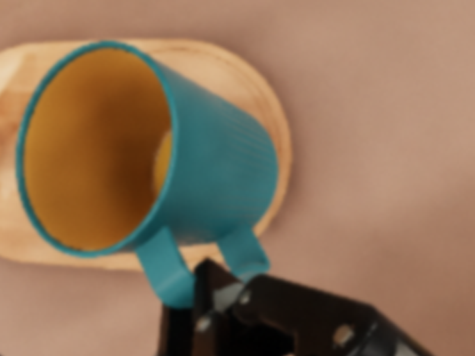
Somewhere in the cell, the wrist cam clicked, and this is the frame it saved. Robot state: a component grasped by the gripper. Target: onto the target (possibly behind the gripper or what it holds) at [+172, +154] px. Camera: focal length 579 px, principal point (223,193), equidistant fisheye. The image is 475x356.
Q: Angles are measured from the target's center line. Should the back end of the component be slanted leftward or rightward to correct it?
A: It should be slanted rightward.

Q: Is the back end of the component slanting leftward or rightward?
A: It slants leftward.

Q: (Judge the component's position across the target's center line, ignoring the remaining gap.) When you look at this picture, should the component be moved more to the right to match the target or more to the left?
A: left

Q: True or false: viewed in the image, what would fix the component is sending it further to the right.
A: False

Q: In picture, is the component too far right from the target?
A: Yes

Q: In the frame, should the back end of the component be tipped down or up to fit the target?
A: down

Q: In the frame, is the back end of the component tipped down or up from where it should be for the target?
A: up

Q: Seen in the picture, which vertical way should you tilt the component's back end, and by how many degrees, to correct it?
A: Down, 4.1°

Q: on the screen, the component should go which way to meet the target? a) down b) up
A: b

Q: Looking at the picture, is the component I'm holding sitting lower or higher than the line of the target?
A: lower

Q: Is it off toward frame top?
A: No
